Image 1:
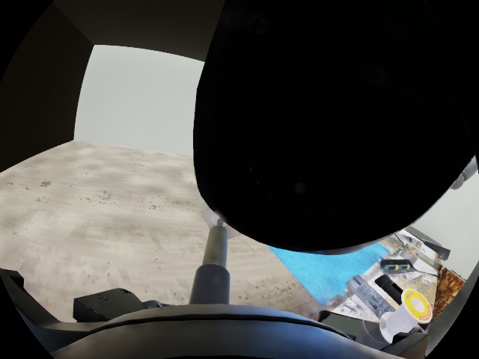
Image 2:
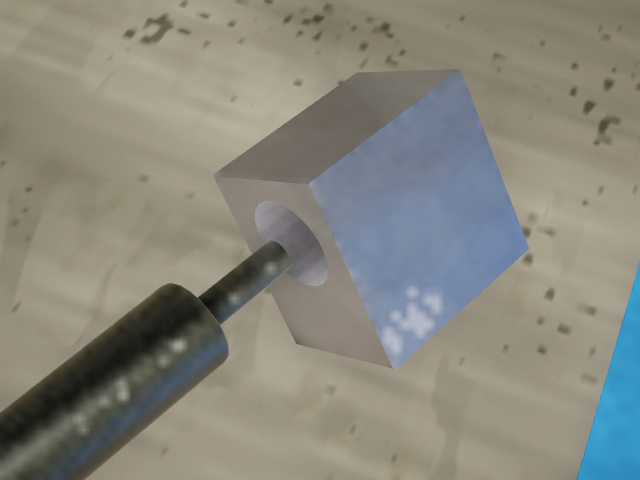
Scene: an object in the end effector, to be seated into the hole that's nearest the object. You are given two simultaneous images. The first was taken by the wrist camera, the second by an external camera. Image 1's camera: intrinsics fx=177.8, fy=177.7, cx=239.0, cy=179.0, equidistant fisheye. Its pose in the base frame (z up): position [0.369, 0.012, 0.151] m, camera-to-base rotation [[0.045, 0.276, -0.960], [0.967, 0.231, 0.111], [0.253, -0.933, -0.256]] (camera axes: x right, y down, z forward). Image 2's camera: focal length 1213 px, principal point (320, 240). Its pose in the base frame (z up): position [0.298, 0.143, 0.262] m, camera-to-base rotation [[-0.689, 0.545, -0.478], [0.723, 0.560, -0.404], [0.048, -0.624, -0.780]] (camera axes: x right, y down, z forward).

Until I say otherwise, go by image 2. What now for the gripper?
Tilt the object's back end 4 deg nearer to the camera, pivoting on its leading end. Then guide it straight in.
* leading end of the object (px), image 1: (220, 220)
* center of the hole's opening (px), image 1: (220, 219)
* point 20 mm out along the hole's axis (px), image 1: (219, 227)
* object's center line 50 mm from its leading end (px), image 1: (216, 246)
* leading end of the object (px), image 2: (280, 253)
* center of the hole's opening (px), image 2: (290, 243)
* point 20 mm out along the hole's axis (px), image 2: (228, 292)
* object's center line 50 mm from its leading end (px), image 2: (113, 389)
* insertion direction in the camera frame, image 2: [0.69, -0.54, 0.48]
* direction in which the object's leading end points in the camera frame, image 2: [0.70, -0.57, 0.42]
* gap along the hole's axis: 3.7 mm
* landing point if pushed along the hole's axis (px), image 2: (291, 245)
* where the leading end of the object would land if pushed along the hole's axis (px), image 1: (220, 219)
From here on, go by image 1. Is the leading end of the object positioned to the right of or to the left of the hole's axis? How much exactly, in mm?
right, 0.2 mm
